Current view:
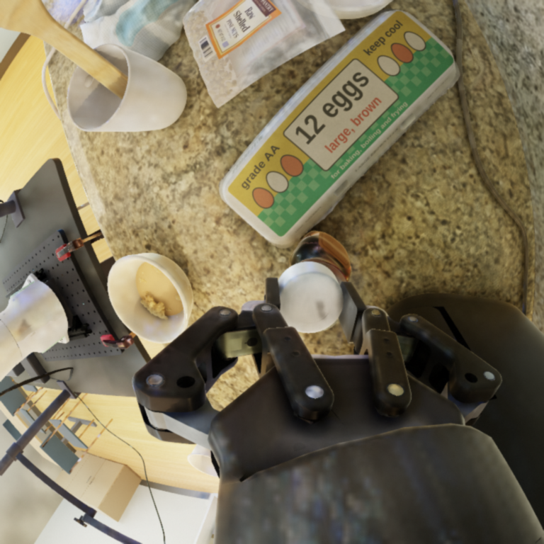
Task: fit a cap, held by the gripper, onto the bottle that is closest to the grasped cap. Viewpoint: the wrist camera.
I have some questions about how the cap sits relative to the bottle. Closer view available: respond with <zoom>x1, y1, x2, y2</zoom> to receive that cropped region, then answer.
<zoom>230, 200, 390, 360</zoom>
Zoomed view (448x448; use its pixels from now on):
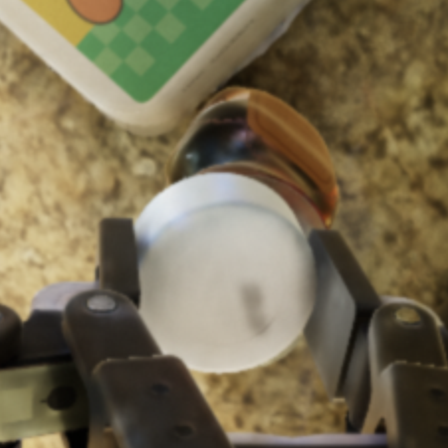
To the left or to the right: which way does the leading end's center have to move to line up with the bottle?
right
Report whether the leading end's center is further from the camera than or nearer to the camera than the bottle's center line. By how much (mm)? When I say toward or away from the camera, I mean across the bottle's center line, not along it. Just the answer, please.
23.0 mm nearer
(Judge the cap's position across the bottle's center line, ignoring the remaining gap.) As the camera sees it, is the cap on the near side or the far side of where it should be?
the near side
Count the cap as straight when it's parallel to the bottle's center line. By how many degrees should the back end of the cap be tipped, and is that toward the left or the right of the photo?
10.4°, toward the left.
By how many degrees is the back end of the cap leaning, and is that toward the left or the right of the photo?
10.4°, toward the right.
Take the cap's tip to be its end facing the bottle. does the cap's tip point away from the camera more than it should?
yes
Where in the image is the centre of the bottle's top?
(240, 313)
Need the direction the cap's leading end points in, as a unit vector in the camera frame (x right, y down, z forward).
[0.00, -0.29, 0.96]
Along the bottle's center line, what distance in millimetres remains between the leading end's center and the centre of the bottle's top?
15.7 mm
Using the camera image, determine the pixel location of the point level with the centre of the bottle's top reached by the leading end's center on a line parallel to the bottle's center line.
(220, 230)
